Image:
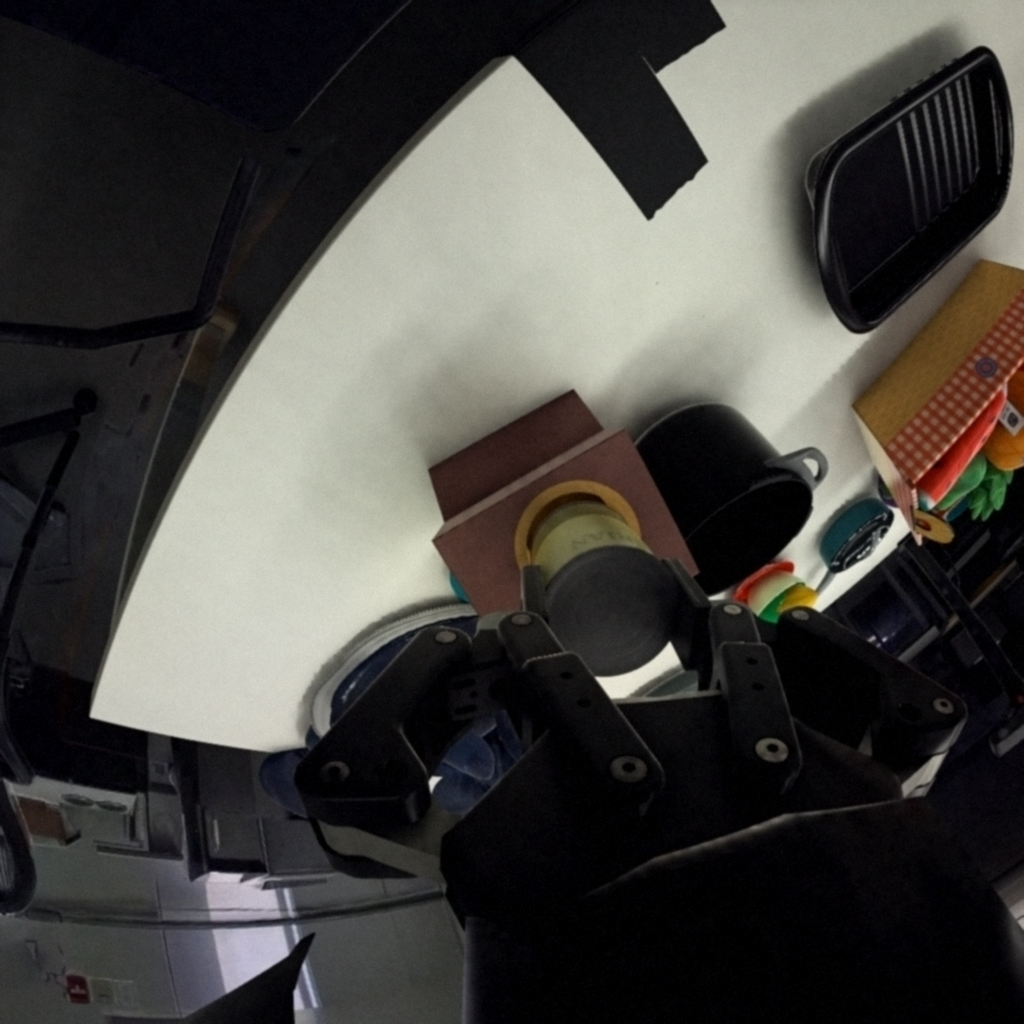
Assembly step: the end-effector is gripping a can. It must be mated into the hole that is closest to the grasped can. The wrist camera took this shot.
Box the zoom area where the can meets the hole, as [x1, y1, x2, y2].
[480, 410, 710, 640]
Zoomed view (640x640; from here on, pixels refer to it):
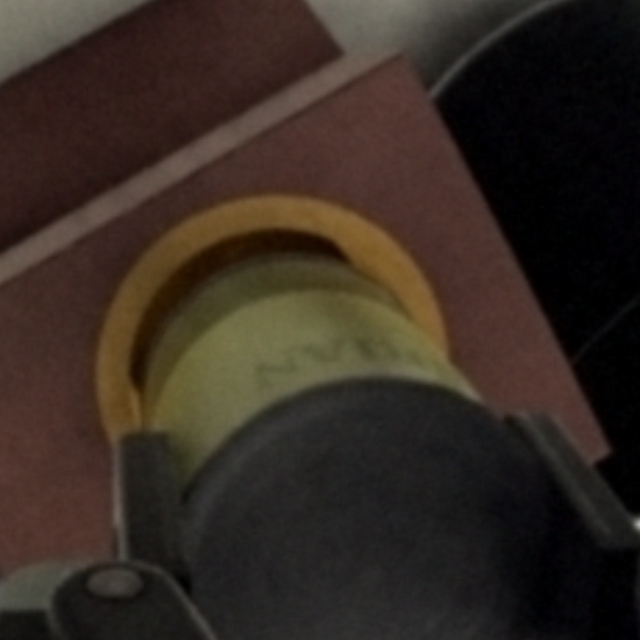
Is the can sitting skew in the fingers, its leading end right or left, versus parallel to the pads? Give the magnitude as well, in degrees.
0°
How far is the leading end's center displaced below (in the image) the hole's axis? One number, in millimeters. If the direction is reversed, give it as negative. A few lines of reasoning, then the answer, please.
Leading end at (287, 398), hole at (275, 374)
Gap along the axis ≈ 9.3 mm
Pushed straight in, it lands at (279, 385)
Its miss has a component of 10.9 px down in the image
Scale that way ≈ 6.36 px/mm
Offset = 10.9 / 6.36 = 1.7 mm
So: 1.7
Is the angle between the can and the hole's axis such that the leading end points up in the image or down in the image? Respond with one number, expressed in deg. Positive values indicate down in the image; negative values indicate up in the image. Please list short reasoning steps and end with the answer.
Leading end at (287, 398)
50 mm back along its center line: (349, 532)
If it were straight, that would be at (350, 494)
The difference has a component of 38.6 px down in the image
At about 8.32 px/mm, that's 38.6 / 8.32 = 4.6 mm
Its rear end leans asin(4.6 / 50) = 5° that way, so its leading end points up in the image
So: -5
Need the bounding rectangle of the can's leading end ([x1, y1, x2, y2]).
[139, 253, 431, 534]
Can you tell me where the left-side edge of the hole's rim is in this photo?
(128, 375)
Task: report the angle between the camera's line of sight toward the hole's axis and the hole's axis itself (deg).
14°
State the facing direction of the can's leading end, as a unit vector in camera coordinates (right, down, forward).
[-0.01, -0.23, 0.97]
